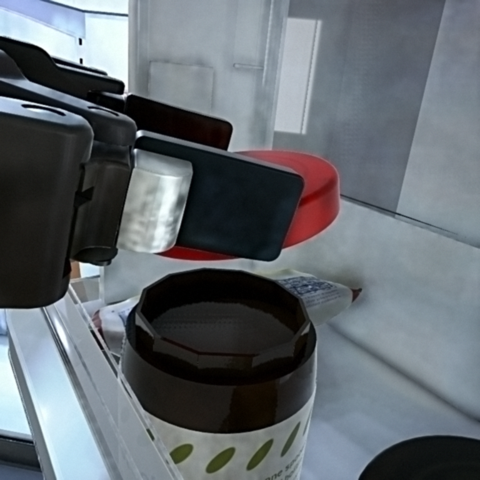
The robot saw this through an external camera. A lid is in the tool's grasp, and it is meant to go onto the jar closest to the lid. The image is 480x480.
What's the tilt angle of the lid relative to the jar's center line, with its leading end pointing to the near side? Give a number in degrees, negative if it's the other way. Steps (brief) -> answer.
If it were straight, the lid would be seen about 72° from end-on
It's seen about 69° from end-on
Its upper end leans 72 - 69 = 3° to the near side, so its leading end points to the far side
Answer: -3
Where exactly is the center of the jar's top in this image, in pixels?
(224, 304)
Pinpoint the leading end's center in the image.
(233, 211)
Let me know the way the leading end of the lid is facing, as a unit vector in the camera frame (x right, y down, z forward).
[0.11, 0.90, 0.43]
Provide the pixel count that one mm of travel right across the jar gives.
3.0
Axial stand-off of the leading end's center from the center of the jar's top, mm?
32.4 mm
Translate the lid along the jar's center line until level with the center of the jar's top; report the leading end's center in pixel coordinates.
(224, 303)
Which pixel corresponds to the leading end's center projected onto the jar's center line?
(233, 212)
